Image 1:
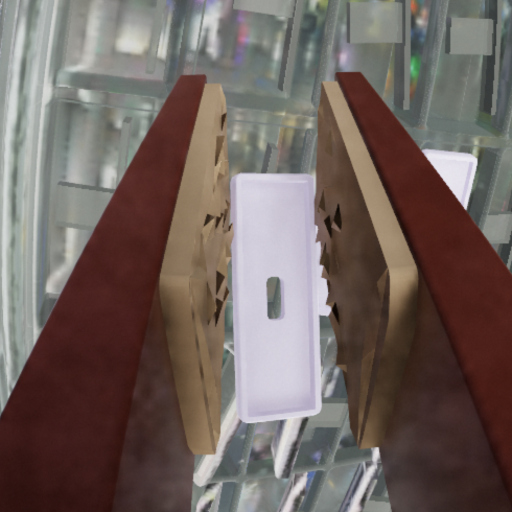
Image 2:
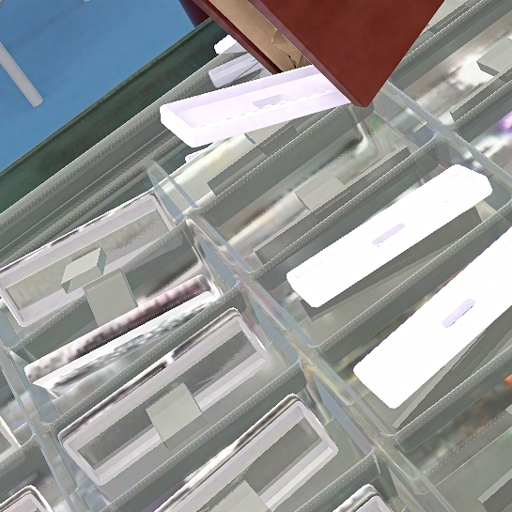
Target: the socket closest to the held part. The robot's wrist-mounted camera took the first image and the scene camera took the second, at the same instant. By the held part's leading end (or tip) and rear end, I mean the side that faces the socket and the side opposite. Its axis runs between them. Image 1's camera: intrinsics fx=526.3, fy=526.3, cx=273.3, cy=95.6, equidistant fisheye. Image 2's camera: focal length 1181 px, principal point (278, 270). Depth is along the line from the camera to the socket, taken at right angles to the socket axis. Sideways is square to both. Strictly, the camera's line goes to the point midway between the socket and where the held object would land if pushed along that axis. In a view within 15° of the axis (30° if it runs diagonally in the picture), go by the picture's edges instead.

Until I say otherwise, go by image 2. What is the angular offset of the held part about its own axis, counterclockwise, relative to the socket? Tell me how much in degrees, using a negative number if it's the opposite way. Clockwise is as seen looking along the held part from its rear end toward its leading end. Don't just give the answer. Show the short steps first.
Across its leading end, its midline runs from (174, 136) to (360, 83)
Matched to the socket, that would run from (171, 133) to (363, 86)
So it's rolled about 4° counterclockwise
Answer: 4
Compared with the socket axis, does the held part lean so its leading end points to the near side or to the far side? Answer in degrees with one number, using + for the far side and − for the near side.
-9
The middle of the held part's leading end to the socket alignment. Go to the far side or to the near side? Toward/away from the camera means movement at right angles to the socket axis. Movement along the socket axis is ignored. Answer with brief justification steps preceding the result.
Image 2: leading end at (270, 109), socket at (314, 175)
Image 1: leading end at (272, 297), socket at (231, 237)
Let g be the gap along the axis, d the offset away from image 2's camera, and s the offset to the right in image 2
s ≈ -1.0 mm
In image 2 it looks 13.3 mm out along the axis: 0.76 g + 0.65 d = 13.3
In image 1 it looks 10.7 mm out along the axis: 0.47 g - 0.64 d - 0.6 s = 10.7
Solving: g = 19.0 mm, d = -1.8 mm
Answer: Far side
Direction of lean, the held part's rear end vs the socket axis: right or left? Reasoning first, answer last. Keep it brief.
Leading end at (270, 109)
10 mm back along its center line: (267, 53)
If it were straight, that would be at (246, 65)
The difference has a component of 24.9 px right
At about 6.13 px/mm, that's 24.9 / 6.13 = 4.1 mm
Its rear end leans asin(4.1 / 10) = 24° that way, so its leading end points left
Answer: Right
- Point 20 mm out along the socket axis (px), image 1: (266, 293)
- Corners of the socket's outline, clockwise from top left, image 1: (187, 115), (308, 129), (269, 332), (160, 333)
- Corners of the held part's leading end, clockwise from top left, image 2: (159, 123), (341, 72), (379, 95), (191, 150)
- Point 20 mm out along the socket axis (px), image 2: (270, 96)
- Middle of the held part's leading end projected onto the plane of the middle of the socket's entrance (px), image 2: (312, 183)
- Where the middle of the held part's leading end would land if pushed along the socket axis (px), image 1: (238, 244)
